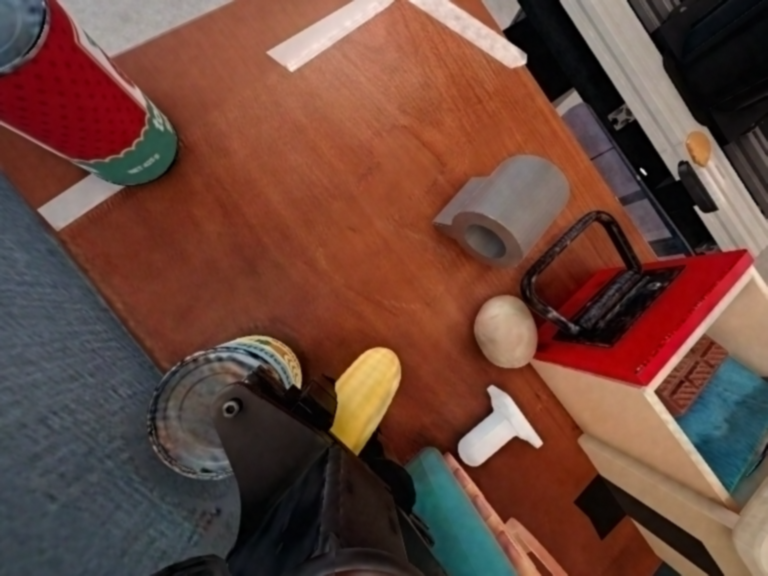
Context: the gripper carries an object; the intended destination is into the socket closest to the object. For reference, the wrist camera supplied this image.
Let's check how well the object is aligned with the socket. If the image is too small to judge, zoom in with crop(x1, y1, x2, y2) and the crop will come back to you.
crop(290, 170, 610, 490)
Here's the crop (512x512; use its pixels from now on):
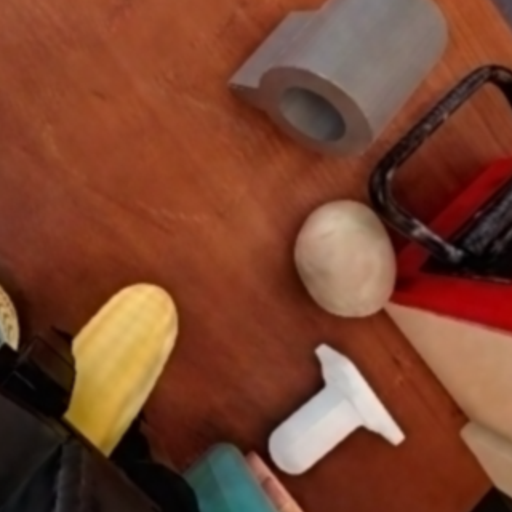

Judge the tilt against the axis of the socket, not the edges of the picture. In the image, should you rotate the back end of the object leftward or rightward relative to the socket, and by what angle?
Leftward, 4°

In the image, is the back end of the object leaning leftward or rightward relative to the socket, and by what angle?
Rightward, 4°

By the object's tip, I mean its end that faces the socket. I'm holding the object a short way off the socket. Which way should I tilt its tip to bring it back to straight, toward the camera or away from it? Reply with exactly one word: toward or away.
toward

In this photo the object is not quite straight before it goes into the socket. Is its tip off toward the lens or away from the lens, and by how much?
Away from the lens, 21°
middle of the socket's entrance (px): x=309, y=115
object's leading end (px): x=163, y=291
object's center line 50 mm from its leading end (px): x=76, y=413
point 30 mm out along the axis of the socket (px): x=267, y=166
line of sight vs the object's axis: 70°
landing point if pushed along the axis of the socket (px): x=312, y=112
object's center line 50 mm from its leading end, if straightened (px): x=73, y=398
